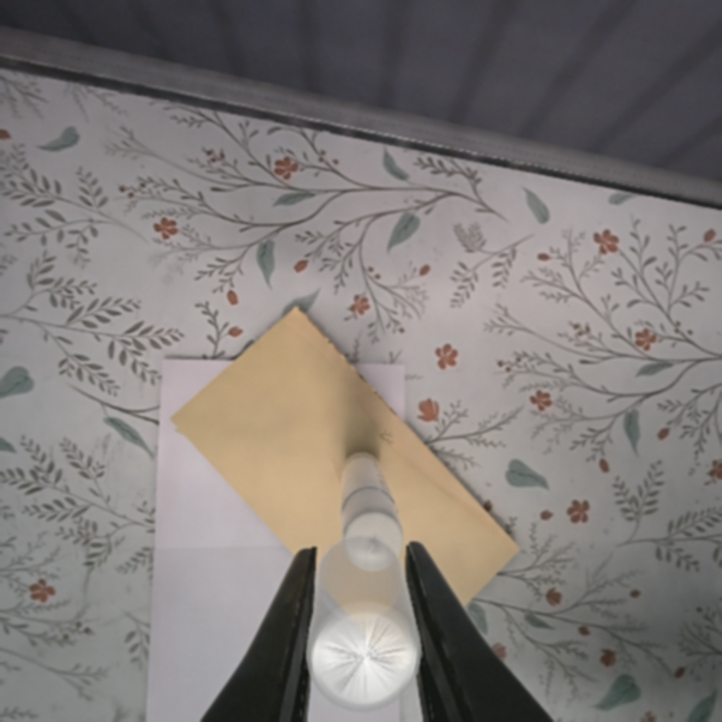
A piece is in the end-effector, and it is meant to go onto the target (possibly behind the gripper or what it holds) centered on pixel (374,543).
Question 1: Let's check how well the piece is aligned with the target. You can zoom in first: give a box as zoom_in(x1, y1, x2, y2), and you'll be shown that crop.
zoom_in(230, 452, 500, 722)
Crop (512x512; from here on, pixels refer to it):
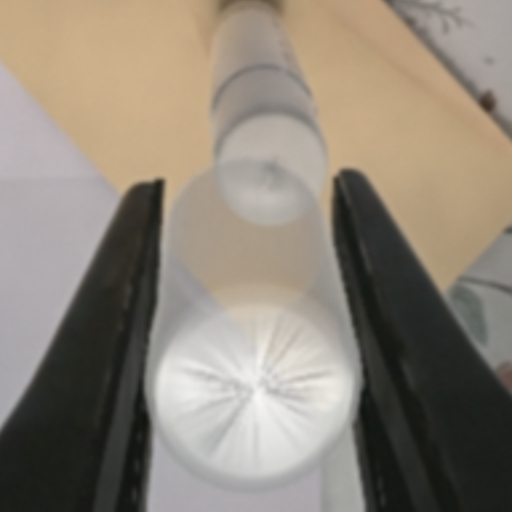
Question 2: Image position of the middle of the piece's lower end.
x=246, y=238
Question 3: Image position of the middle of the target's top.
x=272, y=172
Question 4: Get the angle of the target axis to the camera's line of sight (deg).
27°
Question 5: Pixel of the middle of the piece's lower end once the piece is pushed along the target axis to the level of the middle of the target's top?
x=240, y=162
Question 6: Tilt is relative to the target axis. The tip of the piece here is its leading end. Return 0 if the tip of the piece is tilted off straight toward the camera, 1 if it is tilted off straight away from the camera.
0
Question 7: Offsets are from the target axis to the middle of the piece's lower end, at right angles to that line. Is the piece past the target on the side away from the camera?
No
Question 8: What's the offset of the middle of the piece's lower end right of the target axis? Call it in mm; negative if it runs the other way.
-6
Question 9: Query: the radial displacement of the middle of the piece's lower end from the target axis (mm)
7 mm
